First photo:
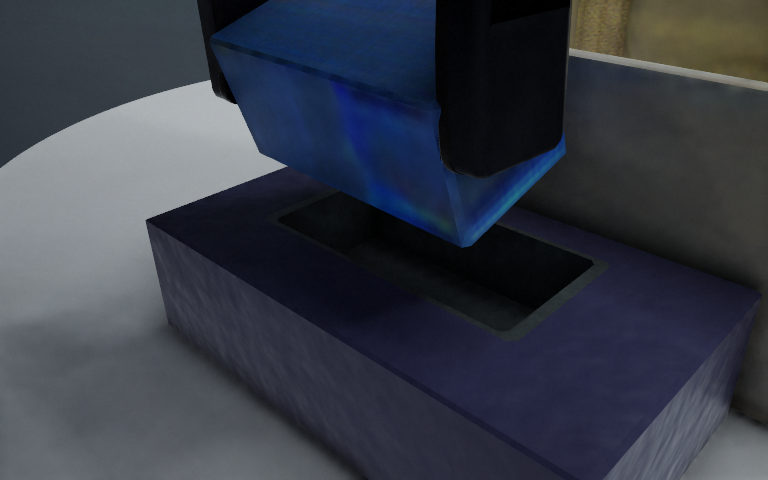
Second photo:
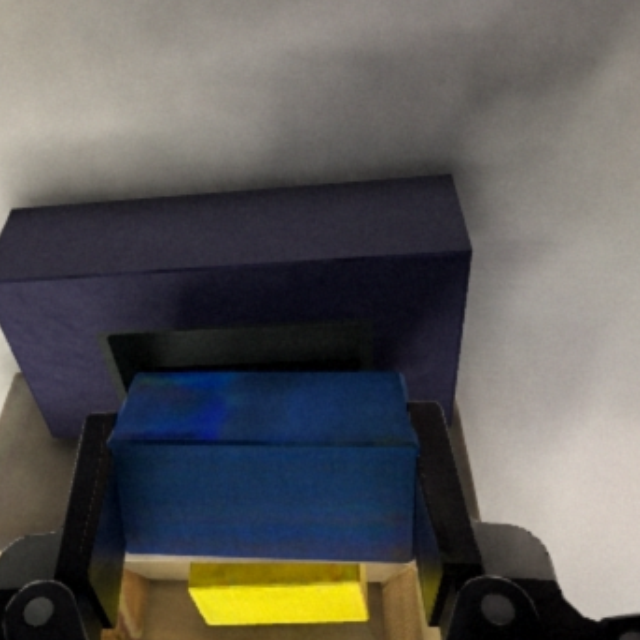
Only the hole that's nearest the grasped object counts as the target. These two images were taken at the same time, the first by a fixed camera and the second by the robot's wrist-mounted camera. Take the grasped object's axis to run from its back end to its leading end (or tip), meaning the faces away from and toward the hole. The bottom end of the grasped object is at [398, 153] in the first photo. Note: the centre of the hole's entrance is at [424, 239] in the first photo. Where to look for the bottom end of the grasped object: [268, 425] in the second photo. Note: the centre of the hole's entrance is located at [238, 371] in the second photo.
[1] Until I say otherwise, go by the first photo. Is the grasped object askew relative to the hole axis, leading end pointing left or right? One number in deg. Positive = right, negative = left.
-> +12

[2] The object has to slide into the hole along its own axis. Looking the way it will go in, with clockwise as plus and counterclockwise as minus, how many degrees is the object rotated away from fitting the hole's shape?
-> +2°

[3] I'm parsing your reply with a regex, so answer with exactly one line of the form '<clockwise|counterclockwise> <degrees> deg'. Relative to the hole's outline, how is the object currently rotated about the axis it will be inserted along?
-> clockwise 2 deg

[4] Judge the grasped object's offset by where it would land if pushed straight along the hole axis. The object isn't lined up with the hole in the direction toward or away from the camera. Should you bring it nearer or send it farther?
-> Nearer

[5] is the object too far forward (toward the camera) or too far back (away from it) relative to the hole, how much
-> too far back, 6.1 mm

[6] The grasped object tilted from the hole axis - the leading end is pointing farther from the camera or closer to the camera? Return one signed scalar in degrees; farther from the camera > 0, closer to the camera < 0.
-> +14

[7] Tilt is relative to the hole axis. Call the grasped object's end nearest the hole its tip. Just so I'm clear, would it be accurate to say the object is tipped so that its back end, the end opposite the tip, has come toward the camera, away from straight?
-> Yes
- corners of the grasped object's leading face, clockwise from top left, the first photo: [257, 154], [351, 85], [570, 153], [467, 253]
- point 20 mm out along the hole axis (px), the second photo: [233, 437]
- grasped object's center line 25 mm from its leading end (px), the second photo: [262, 495]
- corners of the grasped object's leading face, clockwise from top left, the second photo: [134, 370], [404, 369], [399, 479], [148, 475]
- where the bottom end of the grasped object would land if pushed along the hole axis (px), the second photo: [270, 373]
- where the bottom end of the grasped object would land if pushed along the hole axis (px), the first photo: [400, 225]
